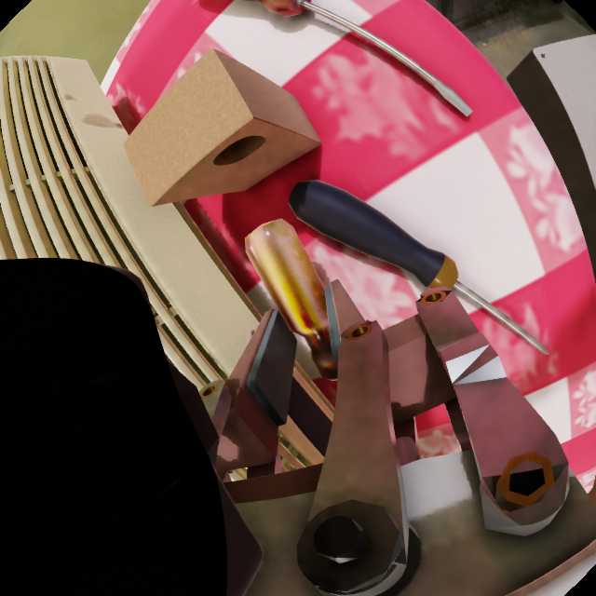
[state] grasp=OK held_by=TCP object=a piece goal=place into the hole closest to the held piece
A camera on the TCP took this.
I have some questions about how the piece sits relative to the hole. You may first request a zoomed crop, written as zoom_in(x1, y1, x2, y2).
zoom_in(90, 120, 380, 410)
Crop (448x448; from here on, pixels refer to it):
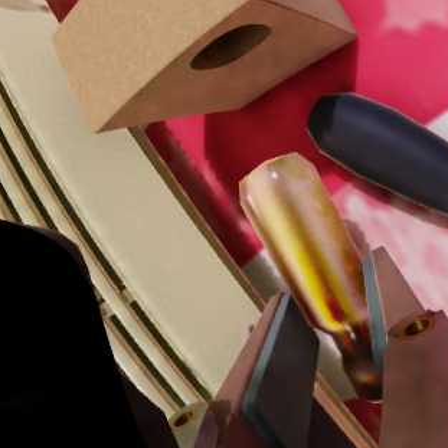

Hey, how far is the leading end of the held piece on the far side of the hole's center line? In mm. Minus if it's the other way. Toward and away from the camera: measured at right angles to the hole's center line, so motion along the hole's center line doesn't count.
8

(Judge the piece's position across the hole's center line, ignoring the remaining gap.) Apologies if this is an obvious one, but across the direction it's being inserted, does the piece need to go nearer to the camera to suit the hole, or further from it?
nearer

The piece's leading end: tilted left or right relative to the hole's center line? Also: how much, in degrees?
1.1° left

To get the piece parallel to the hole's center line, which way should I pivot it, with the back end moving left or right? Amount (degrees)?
1.1° left

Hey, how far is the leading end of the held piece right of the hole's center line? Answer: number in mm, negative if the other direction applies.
-7

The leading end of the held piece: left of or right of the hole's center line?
left
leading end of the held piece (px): (264, 161)
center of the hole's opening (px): (231, 47)
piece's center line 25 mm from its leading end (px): (304, 235)
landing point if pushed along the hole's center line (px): (215, 65)
